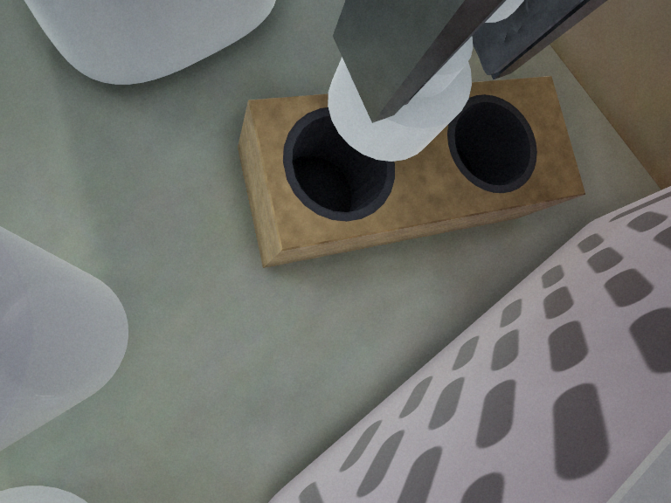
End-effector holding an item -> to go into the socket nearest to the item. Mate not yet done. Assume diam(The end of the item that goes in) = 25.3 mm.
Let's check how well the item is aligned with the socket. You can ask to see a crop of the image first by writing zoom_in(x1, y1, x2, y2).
zoom_in(240, 40, 470, 270)
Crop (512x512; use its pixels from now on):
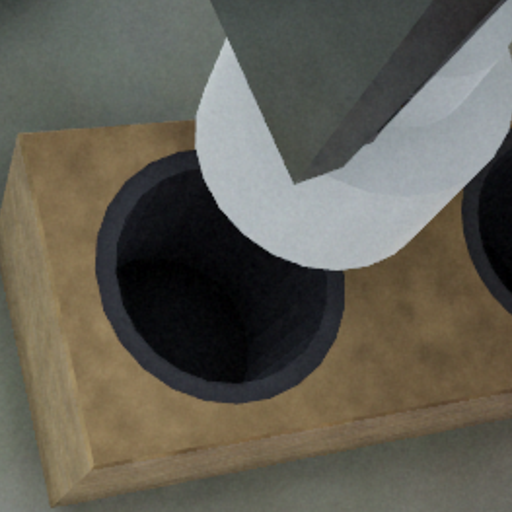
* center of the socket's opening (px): (224, 274)
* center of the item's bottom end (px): (318, 153)
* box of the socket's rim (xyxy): [116, 167, 326, 383]
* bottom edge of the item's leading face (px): (324, 270)
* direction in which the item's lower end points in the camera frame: [-0.24, 0.25, 0.94]
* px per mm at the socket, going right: 8.0
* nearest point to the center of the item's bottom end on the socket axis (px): (304, 181)
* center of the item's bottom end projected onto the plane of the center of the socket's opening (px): (236, 250)
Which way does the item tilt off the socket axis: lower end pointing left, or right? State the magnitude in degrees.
right, 2.6°
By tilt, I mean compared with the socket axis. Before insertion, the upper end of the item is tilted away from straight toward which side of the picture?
Left
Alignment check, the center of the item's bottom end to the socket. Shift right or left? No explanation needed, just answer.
left
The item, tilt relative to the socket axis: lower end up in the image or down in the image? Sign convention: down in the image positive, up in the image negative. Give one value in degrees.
+5.1
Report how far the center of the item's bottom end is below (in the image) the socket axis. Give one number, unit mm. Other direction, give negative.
-3
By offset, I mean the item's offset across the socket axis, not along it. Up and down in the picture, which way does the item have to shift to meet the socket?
Down
